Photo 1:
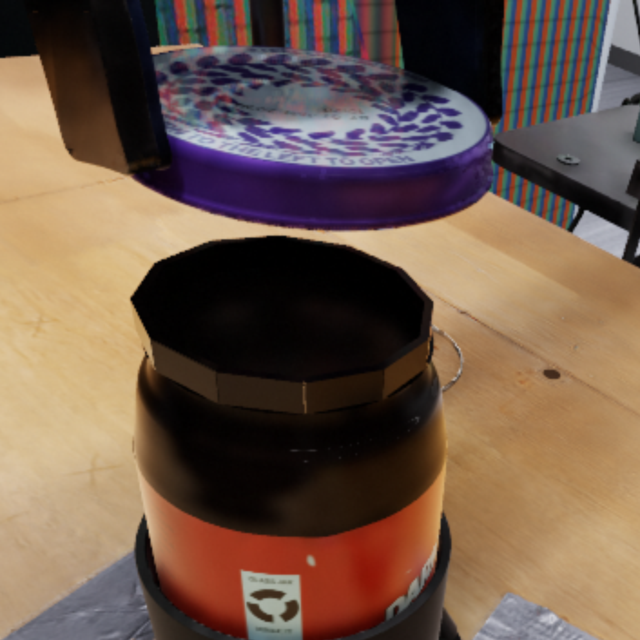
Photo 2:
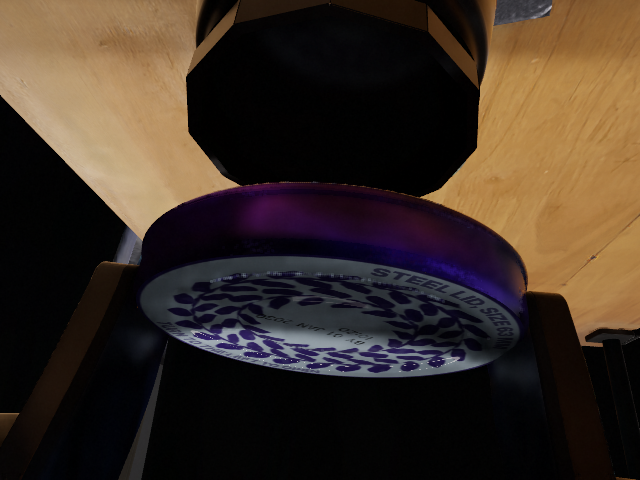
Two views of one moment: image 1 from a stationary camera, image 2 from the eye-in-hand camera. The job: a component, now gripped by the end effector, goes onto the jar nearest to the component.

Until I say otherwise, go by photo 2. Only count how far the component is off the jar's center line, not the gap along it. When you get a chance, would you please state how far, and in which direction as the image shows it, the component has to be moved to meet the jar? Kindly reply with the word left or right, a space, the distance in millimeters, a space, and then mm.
left 2.6 mm
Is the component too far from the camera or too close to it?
Too far from the camera, by 4.5 mm.
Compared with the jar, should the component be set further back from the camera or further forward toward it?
Further forward
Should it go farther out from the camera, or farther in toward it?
Farther in toward the camera, 4.5 mm.
